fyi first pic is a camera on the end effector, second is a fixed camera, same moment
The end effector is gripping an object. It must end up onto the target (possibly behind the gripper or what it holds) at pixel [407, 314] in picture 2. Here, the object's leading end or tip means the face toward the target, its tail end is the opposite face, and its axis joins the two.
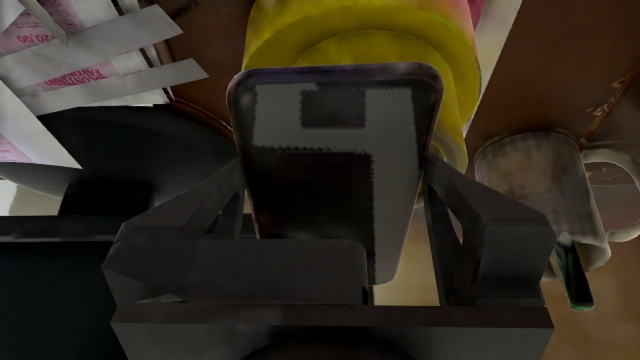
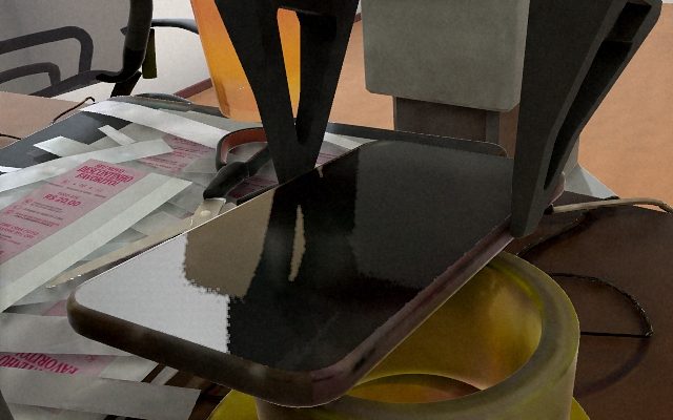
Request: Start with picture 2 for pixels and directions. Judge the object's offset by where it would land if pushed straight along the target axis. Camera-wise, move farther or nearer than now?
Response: Nearer
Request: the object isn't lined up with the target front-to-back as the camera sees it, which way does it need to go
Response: forward, toward the camera
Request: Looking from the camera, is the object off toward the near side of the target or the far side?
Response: Far side
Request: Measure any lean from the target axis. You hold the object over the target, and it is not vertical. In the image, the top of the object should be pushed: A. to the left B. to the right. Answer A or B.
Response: A
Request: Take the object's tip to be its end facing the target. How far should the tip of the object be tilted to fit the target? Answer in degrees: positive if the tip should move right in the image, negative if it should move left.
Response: +4°
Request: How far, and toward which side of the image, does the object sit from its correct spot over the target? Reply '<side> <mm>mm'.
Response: left 12mm
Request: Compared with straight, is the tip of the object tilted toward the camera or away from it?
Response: The tip is tilted 6° toward the camera.
